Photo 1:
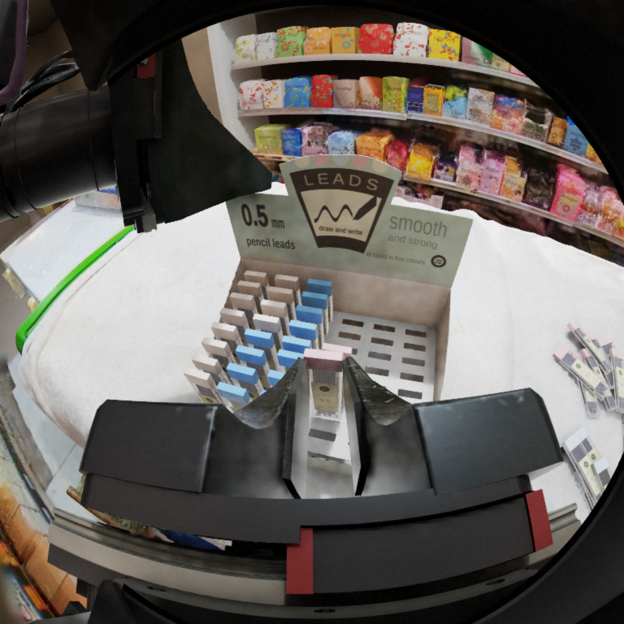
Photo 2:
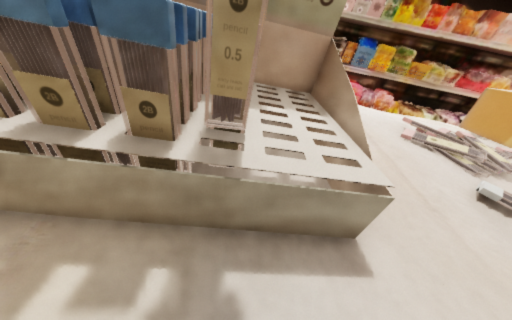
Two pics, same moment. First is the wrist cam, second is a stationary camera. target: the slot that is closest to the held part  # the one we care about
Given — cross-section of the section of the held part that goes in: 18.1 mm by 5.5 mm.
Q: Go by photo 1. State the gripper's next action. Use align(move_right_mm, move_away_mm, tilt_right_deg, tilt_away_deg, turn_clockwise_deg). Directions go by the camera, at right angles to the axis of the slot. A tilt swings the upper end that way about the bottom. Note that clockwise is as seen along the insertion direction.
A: align(0.5, 0.1, 0, 2, 5)

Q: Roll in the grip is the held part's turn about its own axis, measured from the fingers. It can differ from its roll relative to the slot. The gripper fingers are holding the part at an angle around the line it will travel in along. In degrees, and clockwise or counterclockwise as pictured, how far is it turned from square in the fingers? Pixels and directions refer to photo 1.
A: 10.8 degrees, clockwise

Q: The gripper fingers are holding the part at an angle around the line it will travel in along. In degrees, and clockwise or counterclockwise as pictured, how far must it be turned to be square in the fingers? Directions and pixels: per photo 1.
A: 10.8 degrees, counterclockwise
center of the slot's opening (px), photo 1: (327, 416)
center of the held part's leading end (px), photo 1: (327, 415)
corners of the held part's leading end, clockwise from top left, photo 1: (314, 410), (341, 413), (340, 421), (312, 417)
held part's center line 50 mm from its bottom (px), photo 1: (324, 379)
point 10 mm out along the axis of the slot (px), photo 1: (327, 409)
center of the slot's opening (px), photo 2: (226, 127)
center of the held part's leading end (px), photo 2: (225, 125)
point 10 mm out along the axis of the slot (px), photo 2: (228, 107)
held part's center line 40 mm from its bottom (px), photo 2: (236, 14)
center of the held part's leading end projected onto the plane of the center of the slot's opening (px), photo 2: (225, 128)
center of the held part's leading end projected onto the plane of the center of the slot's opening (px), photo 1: (327, 416)

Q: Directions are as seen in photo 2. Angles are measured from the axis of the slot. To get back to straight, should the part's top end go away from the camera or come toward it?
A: Away

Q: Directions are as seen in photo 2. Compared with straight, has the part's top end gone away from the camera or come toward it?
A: Toward
